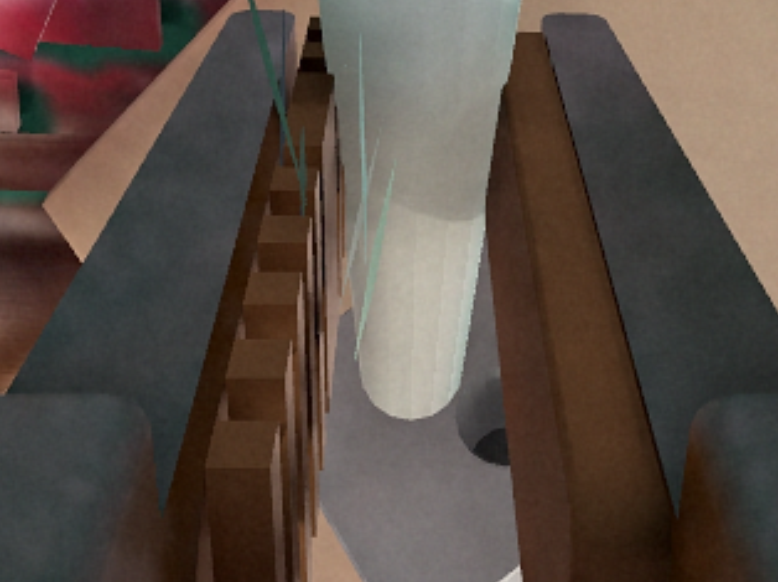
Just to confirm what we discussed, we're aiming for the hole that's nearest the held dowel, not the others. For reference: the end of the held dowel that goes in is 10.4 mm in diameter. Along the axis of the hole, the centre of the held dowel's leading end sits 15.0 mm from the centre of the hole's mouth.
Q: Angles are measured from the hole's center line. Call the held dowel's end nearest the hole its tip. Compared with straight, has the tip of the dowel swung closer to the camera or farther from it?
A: farther
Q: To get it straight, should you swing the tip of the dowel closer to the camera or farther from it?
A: closer
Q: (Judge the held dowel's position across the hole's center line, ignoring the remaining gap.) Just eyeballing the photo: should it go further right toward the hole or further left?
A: It should go further right.
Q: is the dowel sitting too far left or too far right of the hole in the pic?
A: too far left
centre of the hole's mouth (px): (504, 414)
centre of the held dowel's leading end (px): (411, 369)
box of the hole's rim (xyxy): [456, 366, 553, 465]
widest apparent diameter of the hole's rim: 100 px
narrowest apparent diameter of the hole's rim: 97 px
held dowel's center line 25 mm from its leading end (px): (413, 285)
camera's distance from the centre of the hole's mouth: 13.4 cm
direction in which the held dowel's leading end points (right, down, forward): [-0.03, 0.55, 0.84]
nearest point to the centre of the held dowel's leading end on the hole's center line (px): (498, 366)
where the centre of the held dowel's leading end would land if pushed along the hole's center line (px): (424, 416)
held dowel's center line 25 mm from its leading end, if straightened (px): (380, 264)
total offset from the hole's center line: 9.1 mm
